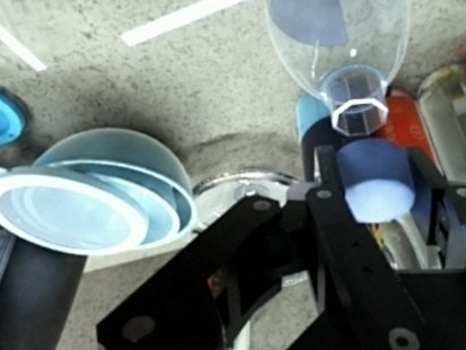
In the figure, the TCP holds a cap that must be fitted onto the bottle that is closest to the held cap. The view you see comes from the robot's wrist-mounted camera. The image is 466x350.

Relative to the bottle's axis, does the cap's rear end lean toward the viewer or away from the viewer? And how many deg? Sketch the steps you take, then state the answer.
Leading end at (368, 163)
10 mm back along its center line: (372, 183)
If it were straight, that would be at (373, 184)
The difference has a component of 1.1 px toward the viewer
At about 1.37 px/mm, that's 1.1 / 1.37 = 0.8 mm
Its rear end leans asin(0.8 / 10) = 5° that way, so its leading end points away from the viewer
So: 5 deg toward
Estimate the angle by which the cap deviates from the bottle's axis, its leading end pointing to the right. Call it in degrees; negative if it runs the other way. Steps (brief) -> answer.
Leading end at (368, 163)
10 mm back along its center line: (372, 183)
If it were straight, that would be at (373, 184)
The difference has a component of 1.1 px to the left
At about 2.64 px/mm, that's 1.1 / 2.64 = 0.4 mm
Its rear end leans asin(0.4 / 10) = 2° that way, so its leading end points to the right
So: +2
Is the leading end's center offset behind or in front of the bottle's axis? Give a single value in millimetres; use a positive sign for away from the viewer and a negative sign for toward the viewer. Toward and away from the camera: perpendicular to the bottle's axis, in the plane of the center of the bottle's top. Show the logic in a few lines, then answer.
Leading end at (368, 163), bottle at (360, 118)
Gap along the axis ≈ 22.3 mm
Pushed straight on, it lands at (359, 121)
Its miss has a component of 2.4 px away from the viewer
Scale that way ≈ 1.47 px/mm
Offset = 2.4 / 1.47 = 1.6 mm
So: +1.6
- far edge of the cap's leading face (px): (373, 185)
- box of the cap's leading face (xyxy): [331, 137, 407, 185]
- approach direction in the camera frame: [-0.05, -0.74, 0.67]
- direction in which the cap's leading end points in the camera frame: [0.00, -0.69, 0.72]
